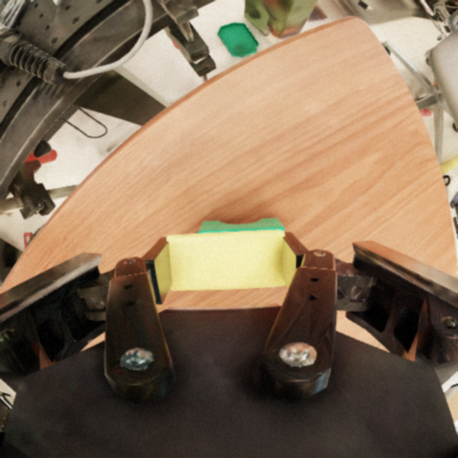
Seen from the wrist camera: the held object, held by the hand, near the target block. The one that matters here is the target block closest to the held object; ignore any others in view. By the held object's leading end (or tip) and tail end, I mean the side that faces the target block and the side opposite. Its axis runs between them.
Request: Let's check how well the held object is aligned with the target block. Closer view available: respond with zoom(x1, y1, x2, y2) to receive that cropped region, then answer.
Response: zoom(120, 130, 310, 320)
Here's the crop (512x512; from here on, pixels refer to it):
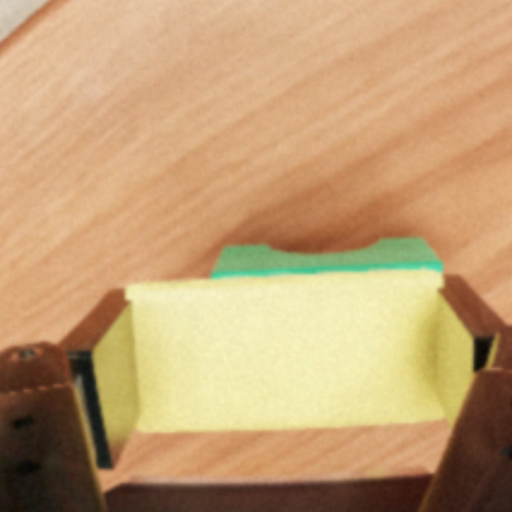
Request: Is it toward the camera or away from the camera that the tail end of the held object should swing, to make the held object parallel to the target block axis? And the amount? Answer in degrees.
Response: Away, 14°
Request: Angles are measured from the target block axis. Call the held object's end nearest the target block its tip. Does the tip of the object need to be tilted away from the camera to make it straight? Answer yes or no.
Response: no
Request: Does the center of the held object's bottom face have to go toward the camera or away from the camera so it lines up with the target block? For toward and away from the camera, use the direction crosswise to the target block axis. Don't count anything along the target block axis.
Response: Away
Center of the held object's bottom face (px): [286, 343]
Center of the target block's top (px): [329, 321]
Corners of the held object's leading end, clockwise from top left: [141, 280], [427, 268], [430, 402], [150, 413]
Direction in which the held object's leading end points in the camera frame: [0.01, -0.03, 1.00]
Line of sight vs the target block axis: 21°
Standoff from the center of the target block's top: 33.3 mm
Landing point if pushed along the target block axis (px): [289, 293]
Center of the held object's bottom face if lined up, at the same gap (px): [335, 376]
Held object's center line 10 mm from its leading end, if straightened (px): [285, 363]
